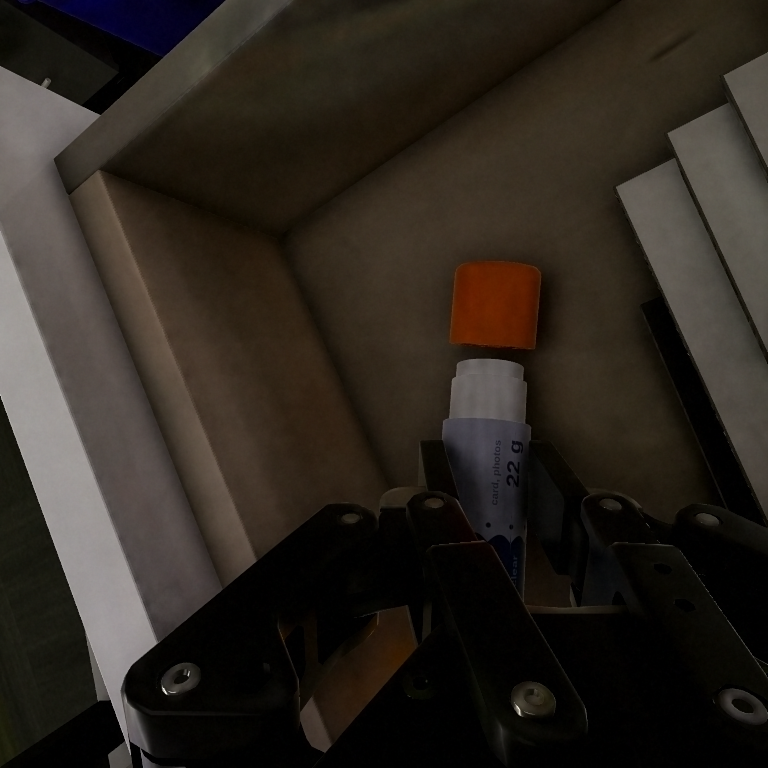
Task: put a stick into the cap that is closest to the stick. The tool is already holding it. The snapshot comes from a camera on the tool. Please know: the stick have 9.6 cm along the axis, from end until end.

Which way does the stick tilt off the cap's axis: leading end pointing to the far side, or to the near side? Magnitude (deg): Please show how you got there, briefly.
If it were straight, the stick would be seen about 91° from end-on
It's seen about 77° from end-on
Its tail end leans 91 - 77 = 14° to the near side, so its leading end points to the far side
Answer: 14 degrees to the far side
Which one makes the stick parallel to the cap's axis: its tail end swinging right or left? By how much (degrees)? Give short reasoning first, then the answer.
Leading end at (489, 366)
50 mm back along its center line: (480, 530)
If it were straight, that would be at (476, 522)
The difference has a component of 3.9 px right
At about 3.3 px/mm, that's 3.9 / 3.3 = 1.2 mm
Its tail end leans asin(1.2 / 50) = 1° that way, so its leading end points left
Answer: 1 degree left
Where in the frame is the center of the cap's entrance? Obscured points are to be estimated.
(491, 346)
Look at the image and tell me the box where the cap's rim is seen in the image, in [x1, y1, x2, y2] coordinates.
[454, 343, 530, 348]
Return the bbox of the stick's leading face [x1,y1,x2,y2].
[456, 358, 523, 374]
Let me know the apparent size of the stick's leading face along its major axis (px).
67
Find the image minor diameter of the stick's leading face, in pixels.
15
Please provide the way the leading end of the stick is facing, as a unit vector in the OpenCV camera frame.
[0.09, -0.98, 0.19]
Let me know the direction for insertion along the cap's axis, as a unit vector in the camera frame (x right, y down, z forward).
[0.07, -1.00, -0.06]
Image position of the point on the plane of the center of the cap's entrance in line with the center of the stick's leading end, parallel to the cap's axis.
(491, 346)
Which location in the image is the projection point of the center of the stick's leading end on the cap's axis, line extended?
(489, 366)
